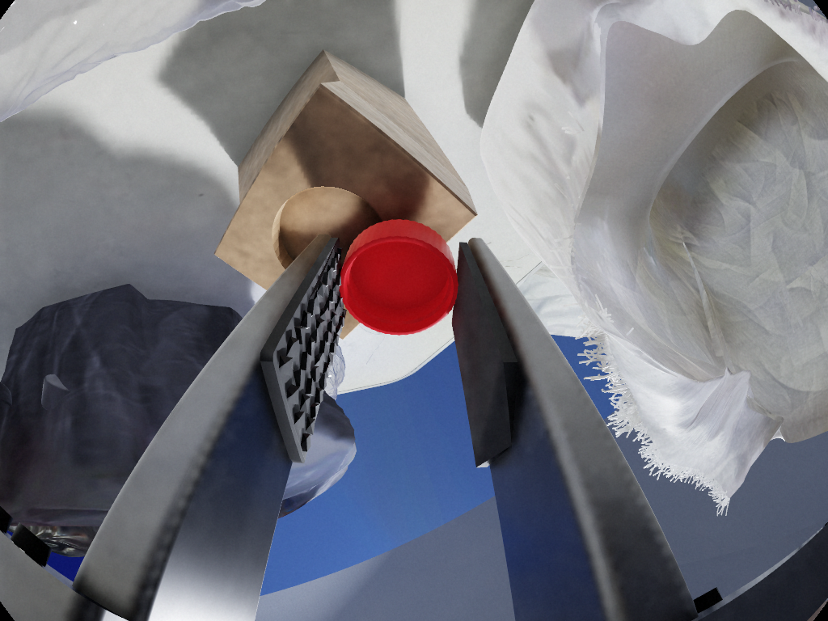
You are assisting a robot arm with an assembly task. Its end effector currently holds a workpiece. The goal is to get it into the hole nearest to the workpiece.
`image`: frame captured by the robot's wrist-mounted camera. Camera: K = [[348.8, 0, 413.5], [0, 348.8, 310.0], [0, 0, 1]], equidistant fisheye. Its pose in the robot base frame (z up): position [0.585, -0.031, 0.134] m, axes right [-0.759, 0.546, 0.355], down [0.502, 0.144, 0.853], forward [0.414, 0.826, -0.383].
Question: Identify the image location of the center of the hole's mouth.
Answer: [328, 243]

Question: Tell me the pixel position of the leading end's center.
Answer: [399, 267]

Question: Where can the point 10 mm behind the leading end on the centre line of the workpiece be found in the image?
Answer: [398, 287]

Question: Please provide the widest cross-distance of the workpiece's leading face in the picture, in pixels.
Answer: 108

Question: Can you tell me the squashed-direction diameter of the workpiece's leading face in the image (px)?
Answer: 93

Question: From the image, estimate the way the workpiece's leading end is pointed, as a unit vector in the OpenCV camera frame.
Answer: [0.00, -0.61, 0.79]

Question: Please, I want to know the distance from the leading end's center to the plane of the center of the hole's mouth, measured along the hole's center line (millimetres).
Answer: 6.9

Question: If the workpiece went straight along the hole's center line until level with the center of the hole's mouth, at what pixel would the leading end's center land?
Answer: [401, 255]

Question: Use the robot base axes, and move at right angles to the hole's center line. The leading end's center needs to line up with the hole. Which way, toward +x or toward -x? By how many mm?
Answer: 13.6 mm +x

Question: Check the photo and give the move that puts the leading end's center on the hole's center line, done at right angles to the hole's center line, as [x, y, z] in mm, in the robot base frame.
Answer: [13.6, -14.2, -9.8]

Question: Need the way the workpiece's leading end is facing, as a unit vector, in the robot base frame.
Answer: [0.02, 0.57, -0.82]
